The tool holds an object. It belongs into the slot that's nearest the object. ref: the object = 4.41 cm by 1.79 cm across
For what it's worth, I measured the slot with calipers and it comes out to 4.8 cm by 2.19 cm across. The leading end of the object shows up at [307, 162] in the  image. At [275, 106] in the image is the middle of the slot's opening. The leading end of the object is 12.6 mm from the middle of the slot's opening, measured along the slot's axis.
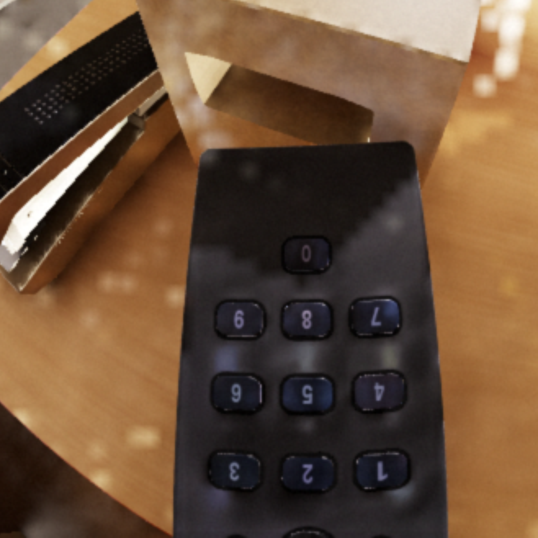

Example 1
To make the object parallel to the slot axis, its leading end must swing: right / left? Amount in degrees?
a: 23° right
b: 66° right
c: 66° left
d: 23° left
a
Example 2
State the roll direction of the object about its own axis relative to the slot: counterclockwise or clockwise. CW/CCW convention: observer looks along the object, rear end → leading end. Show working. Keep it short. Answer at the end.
Across its leading end, its midline runs from [209, 165] to [407, 157]
Matched to the slot, that would run from [209, 163] to [407, 159]
So it's rolled about 2° counterclockwise
Answer: Counterclockwise
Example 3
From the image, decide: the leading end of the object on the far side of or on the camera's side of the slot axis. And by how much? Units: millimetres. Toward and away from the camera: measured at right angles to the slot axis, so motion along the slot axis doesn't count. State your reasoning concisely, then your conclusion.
Leading end at [307, 162], slot at [275, 106]
Gap along the axis ≈ 12.6 mm
Pushed straight in, it lands at [328, 119]
Its miss has a component of 12.9 px towards the camera
Scale that way ≈ 2.3 px/mm
Offset = 12.9 / 2.3 = 5.6 mm
Answer: 5.6 mm to the camera's side
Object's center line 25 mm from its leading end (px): [309, 274]
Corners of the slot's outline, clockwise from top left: [183, 48], [374, 107], [366, 161], [199, 104]
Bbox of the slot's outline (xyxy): [183, 48, 374, 161]
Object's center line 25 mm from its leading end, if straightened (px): [258, 263]
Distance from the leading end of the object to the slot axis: 13.8 mm
